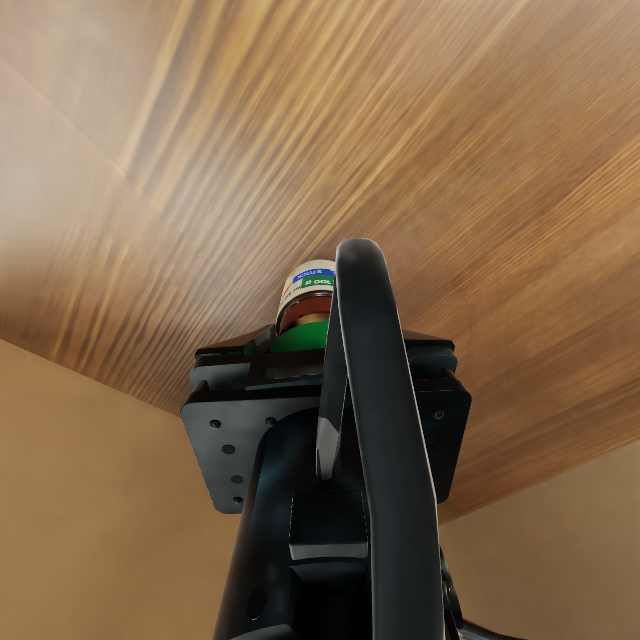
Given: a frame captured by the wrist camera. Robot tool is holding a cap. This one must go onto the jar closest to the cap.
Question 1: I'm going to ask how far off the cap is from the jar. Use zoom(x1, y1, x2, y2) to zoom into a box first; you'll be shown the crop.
zoom(210, 260, 380, 430)
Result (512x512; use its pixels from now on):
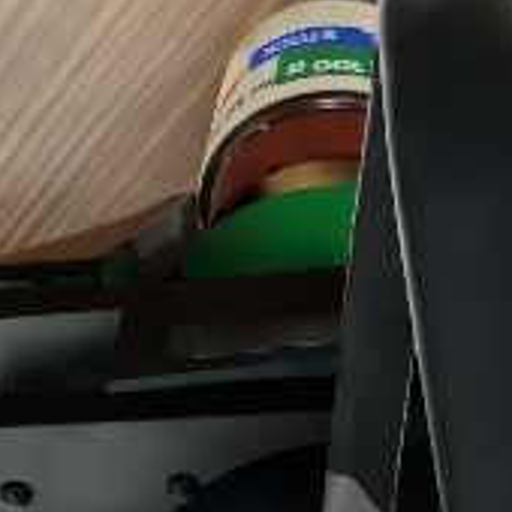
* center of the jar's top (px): (336, 267)
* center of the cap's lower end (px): (341, 293)
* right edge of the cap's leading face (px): (500, 288)
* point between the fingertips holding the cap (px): (339, 219)
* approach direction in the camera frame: [-0.01, -0.54, 0.84]
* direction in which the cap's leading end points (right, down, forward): [-0.02, -0.72, 0.69]
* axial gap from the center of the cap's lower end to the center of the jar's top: 9.5 mm
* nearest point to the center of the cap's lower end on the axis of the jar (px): (337, 295)
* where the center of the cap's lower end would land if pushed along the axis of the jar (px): (340, 265)
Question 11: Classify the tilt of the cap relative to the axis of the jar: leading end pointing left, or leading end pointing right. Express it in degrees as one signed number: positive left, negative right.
0.3
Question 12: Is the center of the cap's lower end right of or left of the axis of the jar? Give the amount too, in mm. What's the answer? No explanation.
right, 0.9 mm
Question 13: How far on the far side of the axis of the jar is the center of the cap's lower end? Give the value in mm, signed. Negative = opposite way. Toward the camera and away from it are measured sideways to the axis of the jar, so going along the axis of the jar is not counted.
-0.5
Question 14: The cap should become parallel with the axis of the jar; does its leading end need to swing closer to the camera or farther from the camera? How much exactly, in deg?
farther, 13.4°
